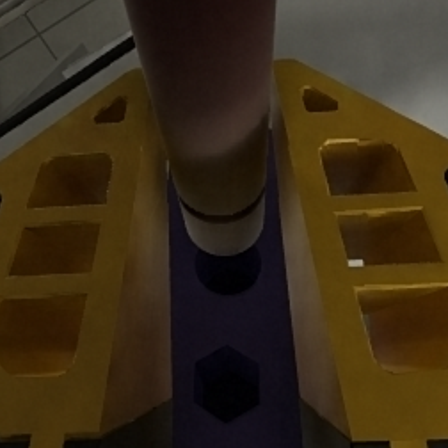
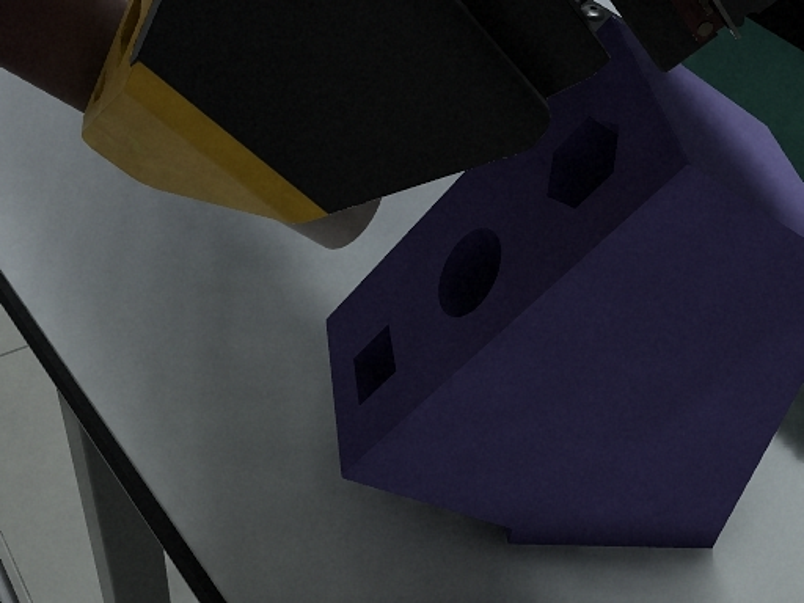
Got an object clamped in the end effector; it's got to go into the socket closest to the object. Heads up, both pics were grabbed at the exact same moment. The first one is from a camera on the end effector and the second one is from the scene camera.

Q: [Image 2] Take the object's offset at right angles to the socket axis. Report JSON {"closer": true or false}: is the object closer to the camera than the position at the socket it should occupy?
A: {"closer": true}
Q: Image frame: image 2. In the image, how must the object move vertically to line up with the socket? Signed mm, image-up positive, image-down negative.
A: -2 mm
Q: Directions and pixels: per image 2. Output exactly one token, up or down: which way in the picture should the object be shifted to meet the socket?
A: down
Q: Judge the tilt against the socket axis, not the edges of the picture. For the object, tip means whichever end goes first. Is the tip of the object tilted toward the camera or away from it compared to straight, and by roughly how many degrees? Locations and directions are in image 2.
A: Away from the camera, 3°
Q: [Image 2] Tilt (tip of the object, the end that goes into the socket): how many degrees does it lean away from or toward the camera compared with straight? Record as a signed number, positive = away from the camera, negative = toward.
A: 3°
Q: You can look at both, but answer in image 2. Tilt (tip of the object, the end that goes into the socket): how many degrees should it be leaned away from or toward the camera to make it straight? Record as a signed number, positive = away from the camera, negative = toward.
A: -3°
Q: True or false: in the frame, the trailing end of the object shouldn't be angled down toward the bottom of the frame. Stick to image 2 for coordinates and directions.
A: False
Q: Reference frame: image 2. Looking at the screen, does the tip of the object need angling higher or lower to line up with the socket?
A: Higher
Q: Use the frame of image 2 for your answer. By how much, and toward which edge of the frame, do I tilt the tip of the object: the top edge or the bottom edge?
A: 5° toward the top edge
